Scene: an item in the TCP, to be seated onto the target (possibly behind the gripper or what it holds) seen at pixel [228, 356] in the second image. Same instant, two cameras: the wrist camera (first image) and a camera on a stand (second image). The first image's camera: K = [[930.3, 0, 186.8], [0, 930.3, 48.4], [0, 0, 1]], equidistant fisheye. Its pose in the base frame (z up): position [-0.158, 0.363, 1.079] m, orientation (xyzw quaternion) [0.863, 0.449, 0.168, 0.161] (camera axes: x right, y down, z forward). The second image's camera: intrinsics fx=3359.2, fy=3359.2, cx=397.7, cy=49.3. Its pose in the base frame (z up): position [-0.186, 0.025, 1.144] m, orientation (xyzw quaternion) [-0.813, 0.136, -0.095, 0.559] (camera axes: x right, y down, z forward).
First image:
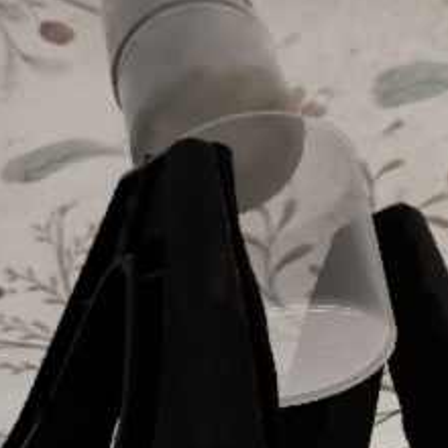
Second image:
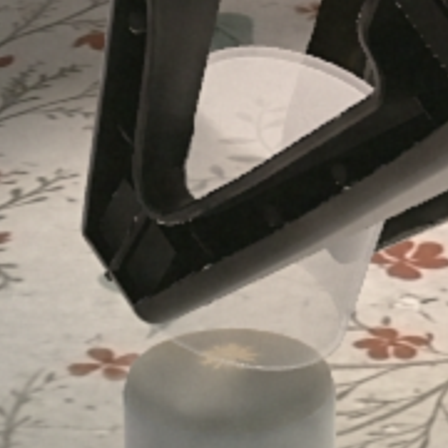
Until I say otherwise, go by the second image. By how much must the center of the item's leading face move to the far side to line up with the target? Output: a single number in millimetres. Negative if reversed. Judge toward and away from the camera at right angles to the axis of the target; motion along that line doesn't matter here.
-3
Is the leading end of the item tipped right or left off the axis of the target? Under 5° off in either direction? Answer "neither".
left
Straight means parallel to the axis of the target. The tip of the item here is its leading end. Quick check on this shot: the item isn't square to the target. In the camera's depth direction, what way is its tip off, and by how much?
Away from the camera, 9°
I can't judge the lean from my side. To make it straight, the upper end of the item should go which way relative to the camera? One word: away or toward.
away
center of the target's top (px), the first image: (224, 158)
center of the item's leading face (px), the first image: (254, 180)
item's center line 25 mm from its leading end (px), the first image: (283, 362)
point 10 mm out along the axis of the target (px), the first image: (239, 202)
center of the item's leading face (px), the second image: (232, 297)
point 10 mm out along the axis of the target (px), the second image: (227, 273)
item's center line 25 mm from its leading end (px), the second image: (297, 109)
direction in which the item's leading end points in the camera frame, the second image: [-0.30, 0.83, 0.46]
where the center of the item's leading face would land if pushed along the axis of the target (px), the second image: (233, 345)
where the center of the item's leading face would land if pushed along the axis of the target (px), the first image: (245, 154)
